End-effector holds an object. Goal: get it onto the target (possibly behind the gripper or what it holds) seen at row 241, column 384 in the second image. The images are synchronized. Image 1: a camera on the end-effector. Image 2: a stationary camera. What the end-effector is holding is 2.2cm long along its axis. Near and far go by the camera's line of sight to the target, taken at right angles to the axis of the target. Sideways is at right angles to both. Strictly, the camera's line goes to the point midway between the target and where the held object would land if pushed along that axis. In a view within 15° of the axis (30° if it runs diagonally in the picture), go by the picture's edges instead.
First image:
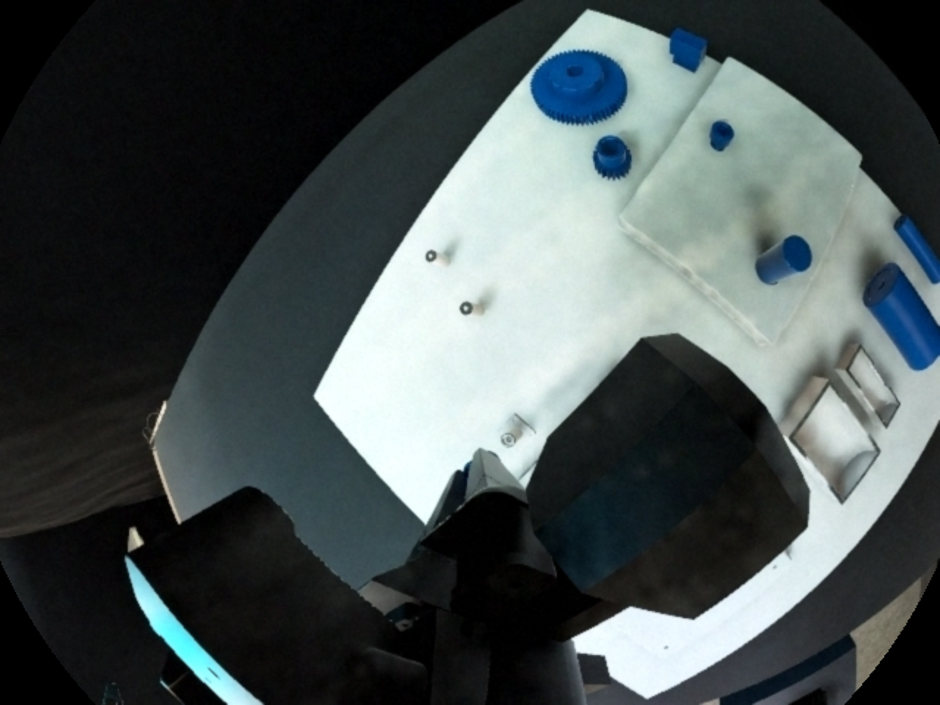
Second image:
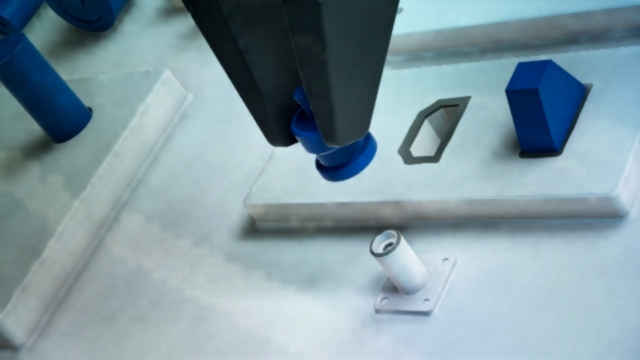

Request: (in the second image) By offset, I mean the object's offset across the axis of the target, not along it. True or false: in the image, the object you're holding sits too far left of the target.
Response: False

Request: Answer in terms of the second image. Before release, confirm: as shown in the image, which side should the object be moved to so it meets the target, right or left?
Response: Left

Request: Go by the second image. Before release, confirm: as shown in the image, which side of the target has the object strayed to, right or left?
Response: Right

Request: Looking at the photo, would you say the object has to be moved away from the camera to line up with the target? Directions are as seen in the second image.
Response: Yes

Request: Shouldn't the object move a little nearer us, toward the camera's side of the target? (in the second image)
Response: No
